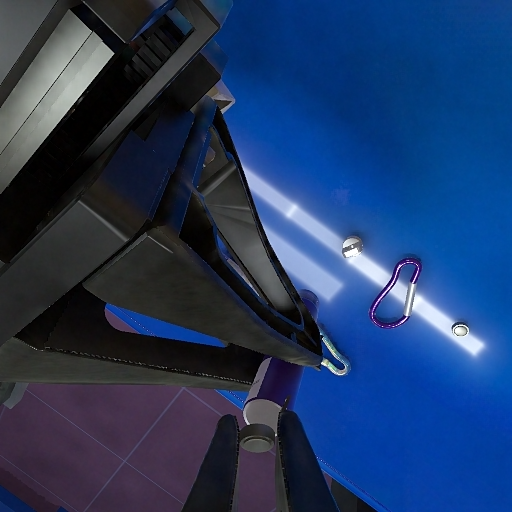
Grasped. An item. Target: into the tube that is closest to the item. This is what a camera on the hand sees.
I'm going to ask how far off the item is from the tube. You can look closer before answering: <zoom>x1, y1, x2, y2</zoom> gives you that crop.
<zoom>200, 370, 300, 470</zoom>
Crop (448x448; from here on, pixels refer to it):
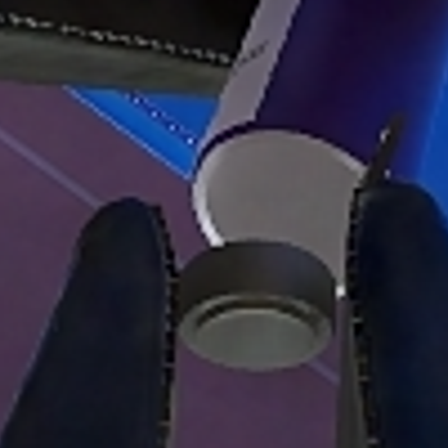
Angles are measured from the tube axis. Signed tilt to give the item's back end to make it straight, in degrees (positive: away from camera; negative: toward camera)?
-10°
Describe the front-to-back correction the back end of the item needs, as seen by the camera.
Leaning toward the camera
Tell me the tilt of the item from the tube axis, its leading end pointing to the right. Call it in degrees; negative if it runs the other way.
-18
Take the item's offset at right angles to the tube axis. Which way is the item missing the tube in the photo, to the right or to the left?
It's missing it to the left.
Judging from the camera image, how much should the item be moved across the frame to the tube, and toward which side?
1 mm toward the right
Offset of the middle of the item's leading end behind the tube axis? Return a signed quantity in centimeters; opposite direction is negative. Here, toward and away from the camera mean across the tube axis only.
0.0
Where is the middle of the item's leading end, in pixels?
(256, 279)
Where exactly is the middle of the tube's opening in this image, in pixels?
(295, 214)
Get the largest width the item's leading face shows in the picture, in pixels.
159 px
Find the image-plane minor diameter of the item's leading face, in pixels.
83 px
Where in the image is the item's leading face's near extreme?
(275, 237)
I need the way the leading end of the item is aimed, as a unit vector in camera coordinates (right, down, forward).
[0.02, -0.61, 0.79]
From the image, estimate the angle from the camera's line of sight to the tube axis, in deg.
47°
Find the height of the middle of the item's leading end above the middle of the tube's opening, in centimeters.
0.5 cm
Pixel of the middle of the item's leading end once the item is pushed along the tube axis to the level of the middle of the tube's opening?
(280, 214)
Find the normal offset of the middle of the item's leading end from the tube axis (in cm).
0.1 cm
